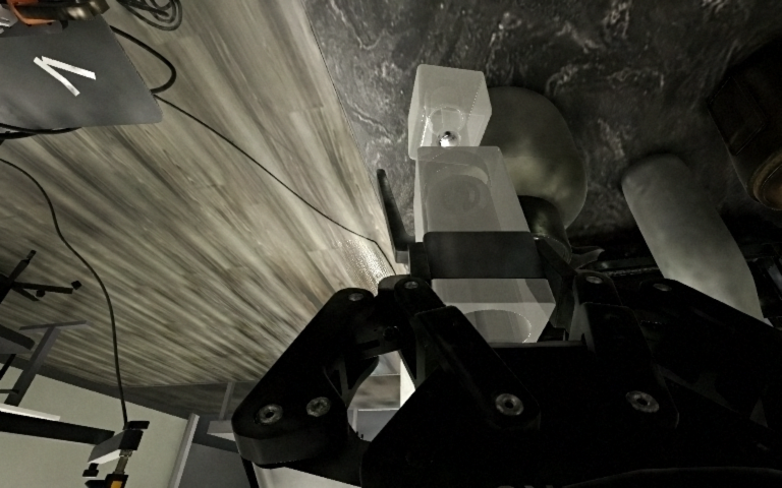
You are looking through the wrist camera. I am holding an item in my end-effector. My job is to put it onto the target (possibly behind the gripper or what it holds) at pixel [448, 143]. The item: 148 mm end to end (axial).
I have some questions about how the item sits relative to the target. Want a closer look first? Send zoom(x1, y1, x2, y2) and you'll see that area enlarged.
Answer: zoom(360, 110, 520, 270)
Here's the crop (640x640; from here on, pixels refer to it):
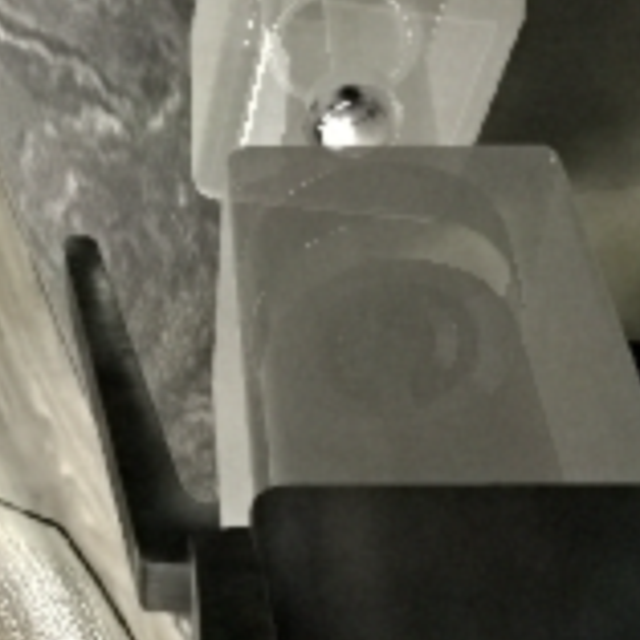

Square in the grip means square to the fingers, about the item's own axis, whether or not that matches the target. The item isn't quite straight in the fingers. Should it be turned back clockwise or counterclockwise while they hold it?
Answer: It should be turned back counterclockwise, 2.5 degrees.

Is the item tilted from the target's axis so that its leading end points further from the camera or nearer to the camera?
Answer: Further

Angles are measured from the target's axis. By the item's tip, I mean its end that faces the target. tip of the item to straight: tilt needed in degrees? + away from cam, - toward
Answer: -7.0°

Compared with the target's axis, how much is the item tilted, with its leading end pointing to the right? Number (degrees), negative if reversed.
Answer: -2.7

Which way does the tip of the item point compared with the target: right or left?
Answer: Left
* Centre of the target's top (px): (353, 135)
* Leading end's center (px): (373, 278)
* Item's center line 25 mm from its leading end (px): (394, 387)
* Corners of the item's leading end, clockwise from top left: (224, 142), (563, 141), (501, 394), (211, 395)
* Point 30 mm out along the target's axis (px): (367, 263)
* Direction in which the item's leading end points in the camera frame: [0.00, -0.73, 0.68]
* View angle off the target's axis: 39.7°
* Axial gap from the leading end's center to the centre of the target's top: 33.5 mm
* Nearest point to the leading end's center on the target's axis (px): (369, 280)
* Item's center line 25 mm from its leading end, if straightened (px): (387, 403)
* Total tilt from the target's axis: 7.6°
